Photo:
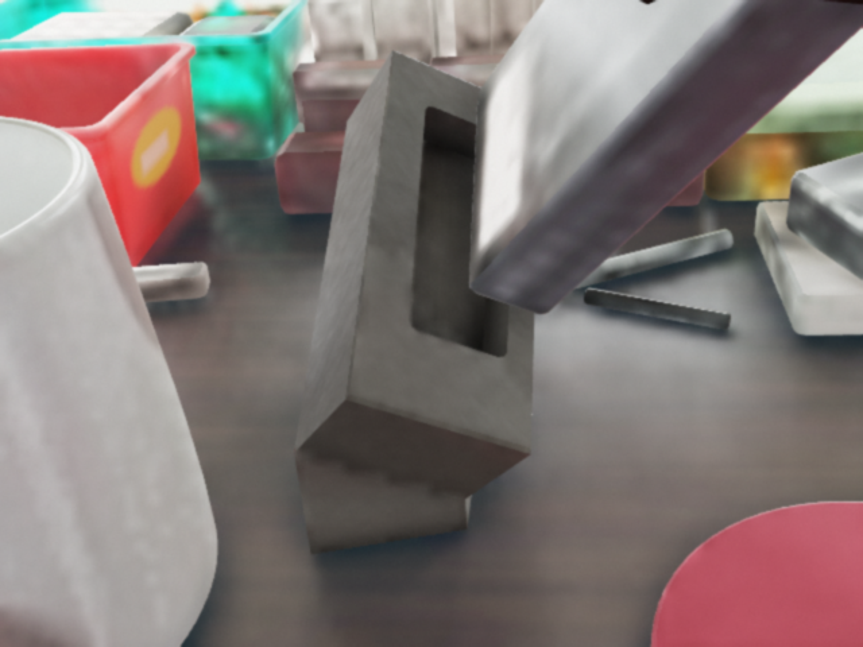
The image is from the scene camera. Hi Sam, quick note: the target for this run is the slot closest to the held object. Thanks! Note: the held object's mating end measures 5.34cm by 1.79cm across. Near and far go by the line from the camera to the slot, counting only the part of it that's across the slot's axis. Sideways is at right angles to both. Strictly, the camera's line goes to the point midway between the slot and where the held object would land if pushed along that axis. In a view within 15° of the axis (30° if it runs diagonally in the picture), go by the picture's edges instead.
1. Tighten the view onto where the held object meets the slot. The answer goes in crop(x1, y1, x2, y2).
crop(270, 0, 790, 520)
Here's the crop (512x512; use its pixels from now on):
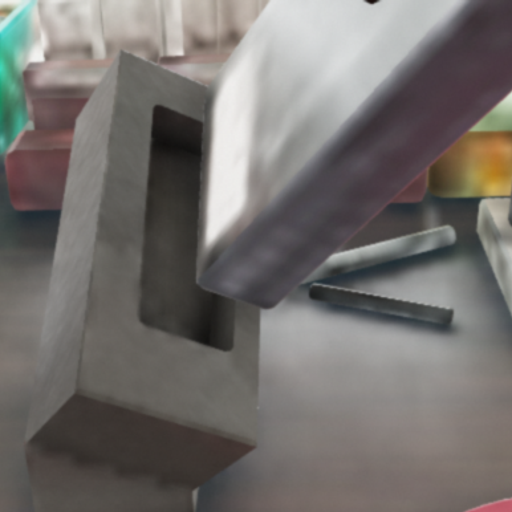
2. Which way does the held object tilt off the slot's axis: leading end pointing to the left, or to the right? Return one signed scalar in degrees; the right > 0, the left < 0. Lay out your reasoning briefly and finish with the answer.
Leading end at [233, 197]
50 mm back along its center line: [374, 36]
If it were straight, that would be at [380, 38]
The difference has a component of 5.4 px to the left
At about 5.86 px/mm, that's 5.4 / 5.86 = 0.9 mm
Its back end leans asin(0.9 / 50) = 1° that way, so its leading end points to the right
Answer: 1
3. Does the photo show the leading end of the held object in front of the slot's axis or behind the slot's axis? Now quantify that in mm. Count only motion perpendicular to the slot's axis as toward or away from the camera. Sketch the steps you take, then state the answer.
Leading end at [233, 197], slot at [191, 221]
Gap along the axis ≈ 10.1 mm
Pushed straight in, it lands at [209, 223]
Its miss has a component of 11.2 px away from the viewer
Scale that way ≈ 3.3 px/mm
Offset = 11.2 / 3.3 = 3.4 mm
Answer: 3.4 mm behind
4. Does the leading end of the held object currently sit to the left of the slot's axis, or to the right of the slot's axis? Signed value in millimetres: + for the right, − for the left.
3.2
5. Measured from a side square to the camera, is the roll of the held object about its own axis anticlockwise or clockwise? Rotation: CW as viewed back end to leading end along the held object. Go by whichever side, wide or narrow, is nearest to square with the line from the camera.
Anticlockwise
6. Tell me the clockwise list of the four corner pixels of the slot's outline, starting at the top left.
[154, 102], [242, 138], [233, 354], [131, 320]
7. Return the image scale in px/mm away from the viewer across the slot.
3.3
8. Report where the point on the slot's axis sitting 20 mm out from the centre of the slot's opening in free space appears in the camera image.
[238, 168]
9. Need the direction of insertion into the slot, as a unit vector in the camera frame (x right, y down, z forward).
[-0.45, 0.45, 0.77]
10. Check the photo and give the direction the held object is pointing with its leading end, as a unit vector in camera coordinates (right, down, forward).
[-0.43, 0.46, 0.78]
